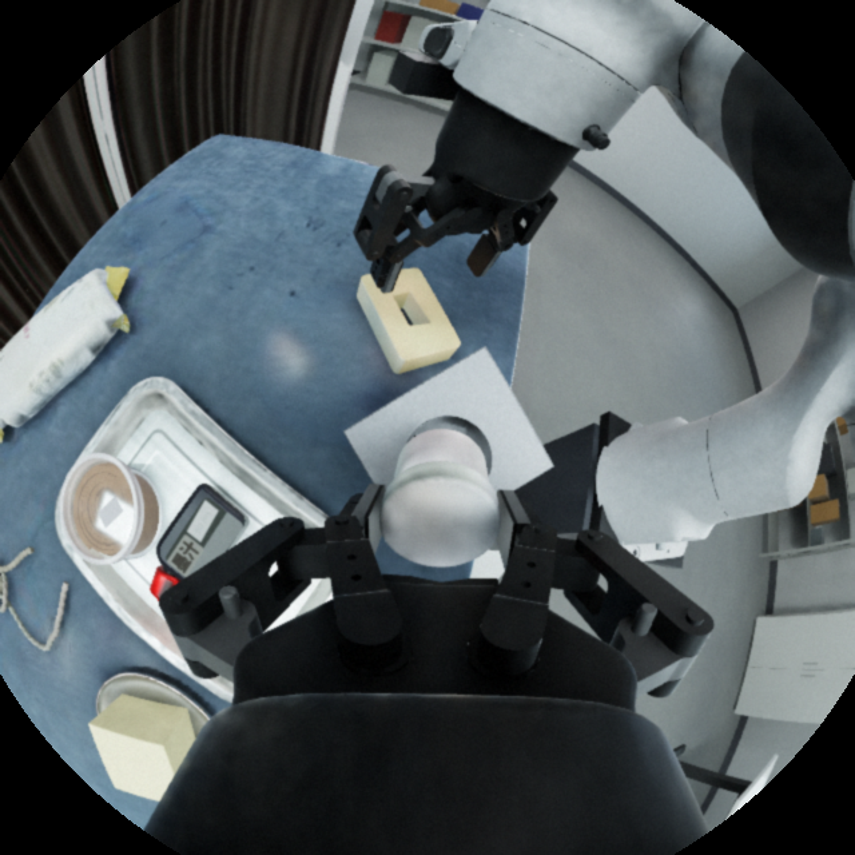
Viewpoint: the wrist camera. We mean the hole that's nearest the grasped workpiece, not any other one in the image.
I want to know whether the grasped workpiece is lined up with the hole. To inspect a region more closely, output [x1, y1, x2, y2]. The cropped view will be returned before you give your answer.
[340, 380, 530, 570]
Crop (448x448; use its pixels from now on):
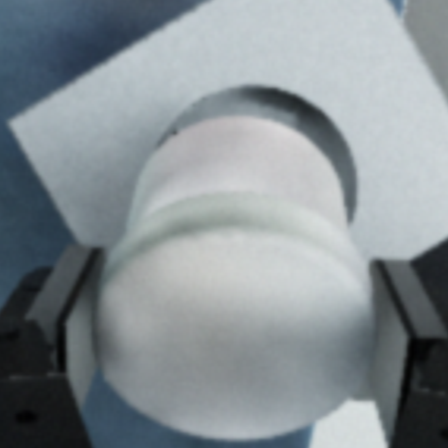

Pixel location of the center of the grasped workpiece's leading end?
[238, 203]

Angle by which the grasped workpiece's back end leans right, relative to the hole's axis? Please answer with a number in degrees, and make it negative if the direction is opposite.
+1

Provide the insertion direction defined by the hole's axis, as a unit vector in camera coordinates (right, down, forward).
[0.07, -0.04, 1.00]

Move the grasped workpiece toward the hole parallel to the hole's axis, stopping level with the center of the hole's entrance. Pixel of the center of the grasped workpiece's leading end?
[241, 193]

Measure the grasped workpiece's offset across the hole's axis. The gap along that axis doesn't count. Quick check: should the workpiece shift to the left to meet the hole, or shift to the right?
It should shift to the right.

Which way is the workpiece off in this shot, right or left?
It's off to the left.

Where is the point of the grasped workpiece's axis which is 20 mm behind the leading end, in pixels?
[237, 254]

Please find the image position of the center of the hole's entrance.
[252, 190]

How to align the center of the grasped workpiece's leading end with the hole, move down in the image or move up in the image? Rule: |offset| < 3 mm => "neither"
neither

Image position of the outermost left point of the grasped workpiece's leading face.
[138, 203]

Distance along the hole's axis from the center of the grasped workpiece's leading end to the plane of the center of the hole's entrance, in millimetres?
Unclear from nearly end-on: roughly 11 to 32 mm. A side view would help.

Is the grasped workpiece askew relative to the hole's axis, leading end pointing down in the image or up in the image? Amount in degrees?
24 degrees up

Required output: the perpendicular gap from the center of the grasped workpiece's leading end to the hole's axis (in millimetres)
3
